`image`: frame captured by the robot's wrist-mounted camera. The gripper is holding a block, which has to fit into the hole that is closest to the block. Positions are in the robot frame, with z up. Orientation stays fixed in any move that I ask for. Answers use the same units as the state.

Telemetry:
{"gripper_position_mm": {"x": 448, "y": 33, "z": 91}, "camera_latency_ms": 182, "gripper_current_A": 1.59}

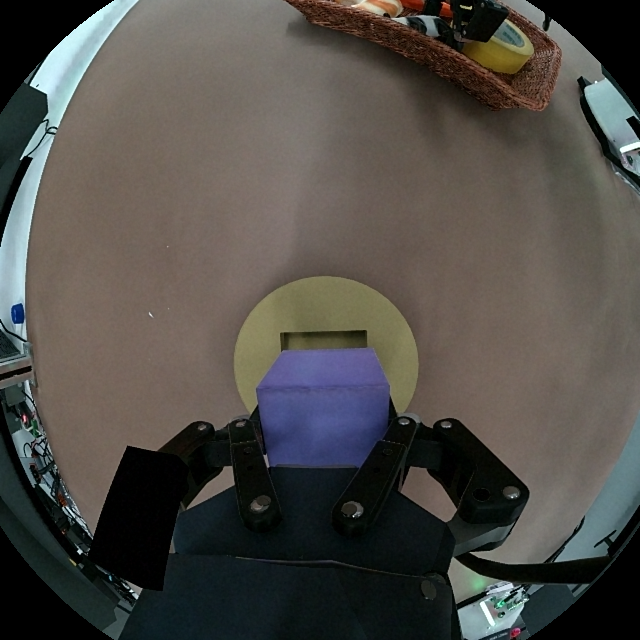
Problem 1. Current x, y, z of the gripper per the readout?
{"x": 448, "y": 33, "z": 91}

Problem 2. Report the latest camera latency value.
182 ms

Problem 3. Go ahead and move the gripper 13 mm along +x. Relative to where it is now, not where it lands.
{"x": 13, "y": 0, "z": 0}
